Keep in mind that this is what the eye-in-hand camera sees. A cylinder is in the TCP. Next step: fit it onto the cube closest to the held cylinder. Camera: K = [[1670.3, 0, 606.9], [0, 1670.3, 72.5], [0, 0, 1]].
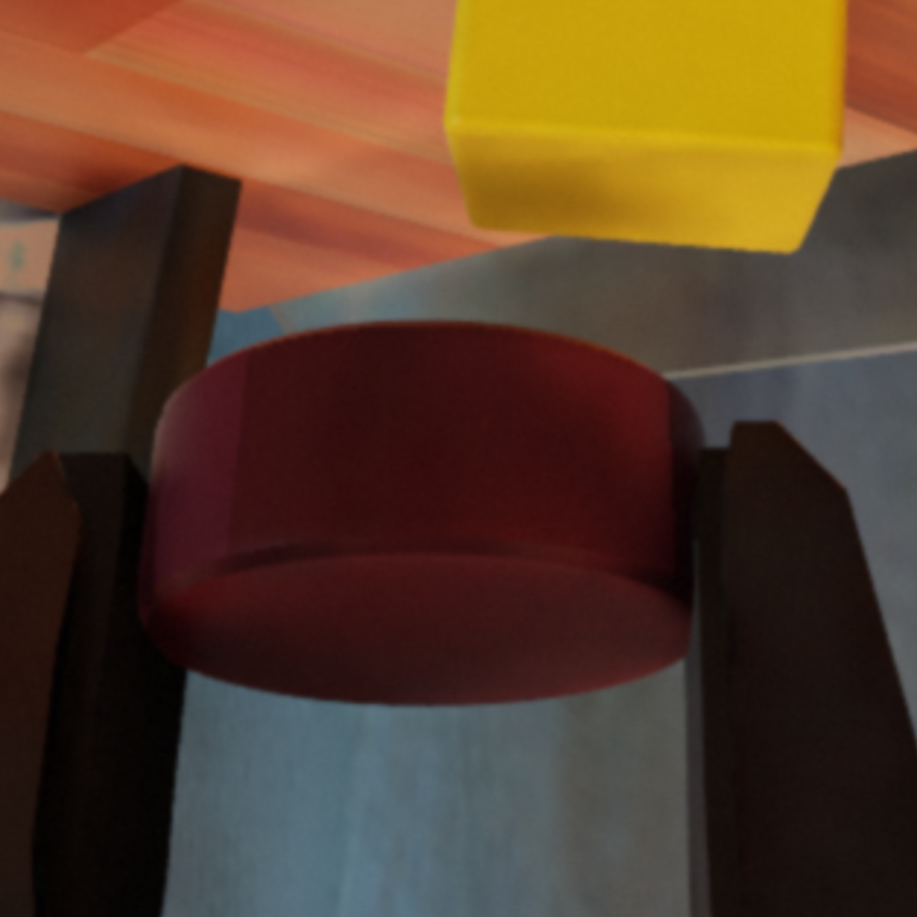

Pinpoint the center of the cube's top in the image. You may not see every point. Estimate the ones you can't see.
[637, 199]

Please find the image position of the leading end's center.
[436, 427]

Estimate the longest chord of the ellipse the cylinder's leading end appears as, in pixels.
540

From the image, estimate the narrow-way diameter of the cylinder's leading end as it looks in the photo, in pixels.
206

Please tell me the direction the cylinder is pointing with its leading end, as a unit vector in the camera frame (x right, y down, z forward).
[-0.02, -0.83, 0.56]

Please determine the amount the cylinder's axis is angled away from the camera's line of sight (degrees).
68

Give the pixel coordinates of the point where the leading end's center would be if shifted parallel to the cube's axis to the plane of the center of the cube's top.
[462, 192]

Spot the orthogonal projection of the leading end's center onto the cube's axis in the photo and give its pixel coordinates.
[620, 438]

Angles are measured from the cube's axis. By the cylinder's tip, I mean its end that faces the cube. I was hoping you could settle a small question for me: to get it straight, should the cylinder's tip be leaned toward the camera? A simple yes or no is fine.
Yes

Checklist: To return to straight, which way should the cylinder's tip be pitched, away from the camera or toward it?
The tip should be pitched 14° toward the camera.

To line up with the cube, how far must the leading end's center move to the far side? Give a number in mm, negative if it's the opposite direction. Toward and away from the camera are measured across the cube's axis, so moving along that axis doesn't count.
-2

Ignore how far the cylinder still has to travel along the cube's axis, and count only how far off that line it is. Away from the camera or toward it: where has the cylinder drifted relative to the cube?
Away from it

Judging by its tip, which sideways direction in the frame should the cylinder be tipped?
Right

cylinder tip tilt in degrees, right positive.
-5
